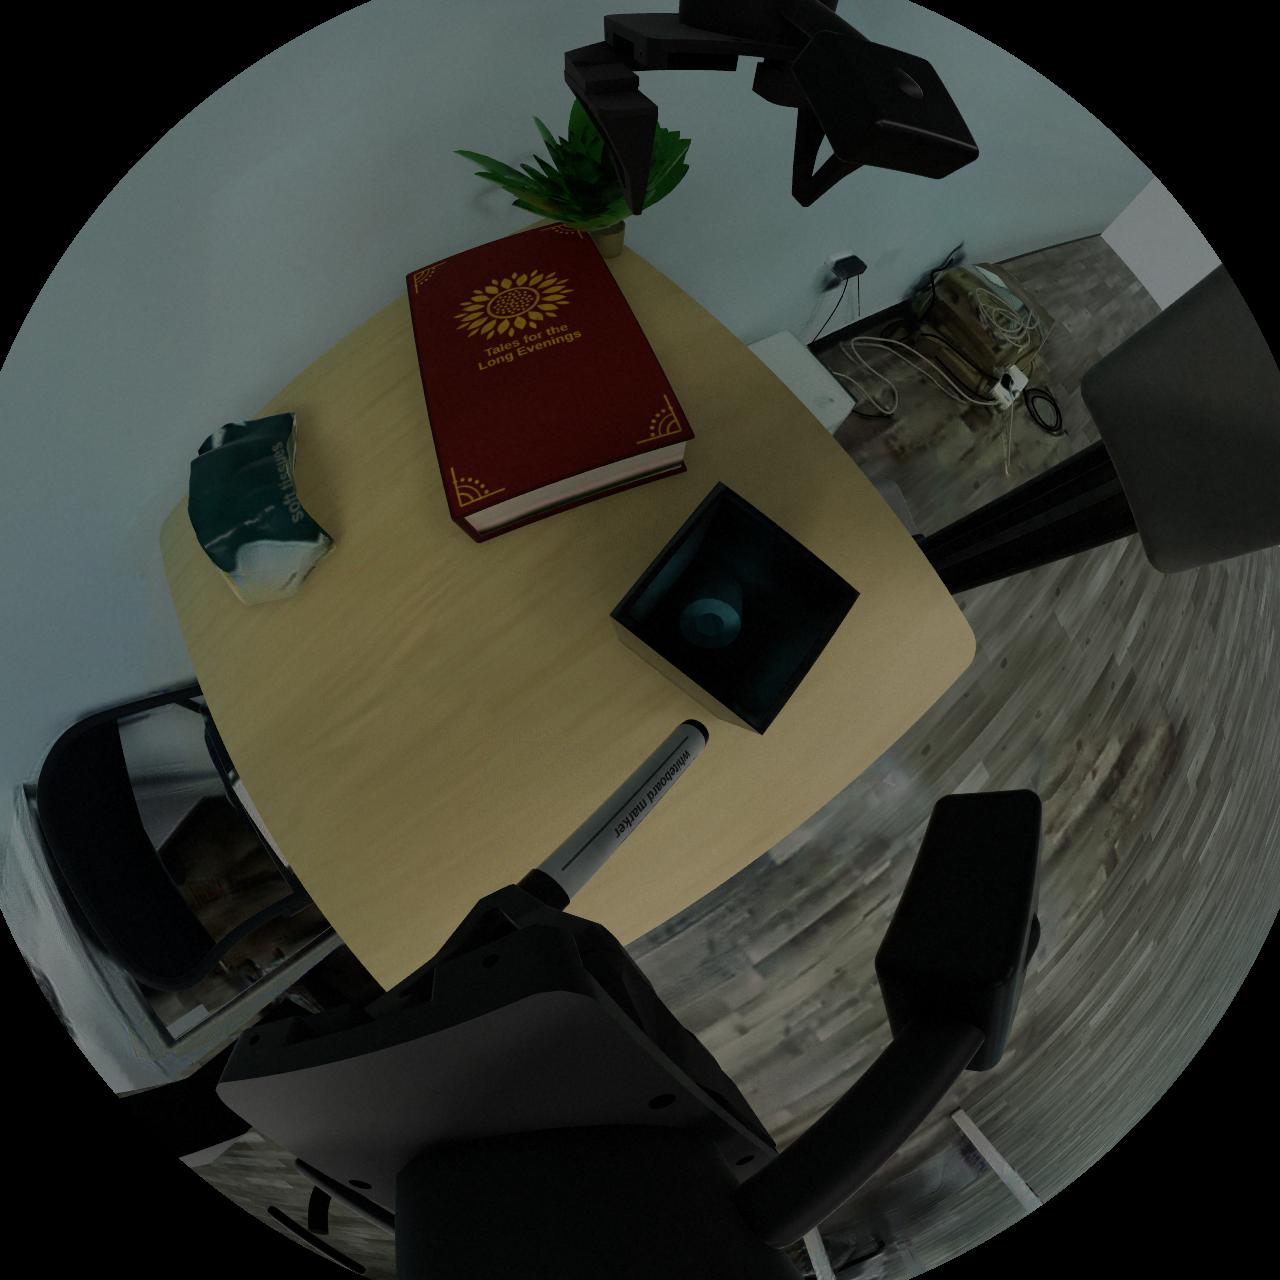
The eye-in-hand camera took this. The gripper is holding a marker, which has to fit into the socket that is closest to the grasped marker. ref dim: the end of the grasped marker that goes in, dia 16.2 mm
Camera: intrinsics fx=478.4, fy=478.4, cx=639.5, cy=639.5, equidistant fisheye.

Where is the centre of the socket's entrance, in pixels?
[710, 624]
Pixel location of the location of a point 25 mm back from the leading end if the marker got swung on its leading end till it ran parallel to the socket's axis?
[689, 772]
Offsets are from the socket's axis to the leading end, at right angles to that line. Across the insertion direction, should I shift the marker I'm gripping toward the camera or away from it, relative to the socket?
I should shift it away from the camera.
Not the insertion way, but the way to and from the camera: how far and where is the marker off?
2.7 mm too close to the camera
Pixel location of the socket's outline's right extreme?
[723, 626]
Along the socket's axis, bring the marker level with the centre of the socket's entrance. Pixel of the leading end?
[712, 621]
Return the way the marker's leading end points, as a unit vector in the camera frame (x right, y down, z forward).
[0.55, -0.39, 0.74]
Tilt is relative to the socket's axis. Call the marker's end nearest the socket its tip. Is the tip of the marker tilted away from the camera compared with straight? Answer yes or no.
yes
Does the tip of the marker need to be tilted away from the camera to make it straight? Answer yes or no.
no
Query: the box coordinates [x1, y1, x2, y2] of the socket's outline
[696, 613, 724, 635]
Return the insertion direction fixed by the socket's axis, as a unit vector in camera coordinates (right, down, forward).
[0.20, -0.60, 0.77]
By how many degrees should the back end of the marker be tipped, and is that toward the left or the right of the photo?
22°, toward the right.
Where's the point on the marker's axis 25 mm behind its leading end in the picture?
[669, 761]
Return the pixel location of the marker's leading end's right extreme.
[710, 737]
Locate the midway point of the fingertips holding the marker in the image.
[513, 913]
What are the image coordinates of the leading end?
[696, 731]
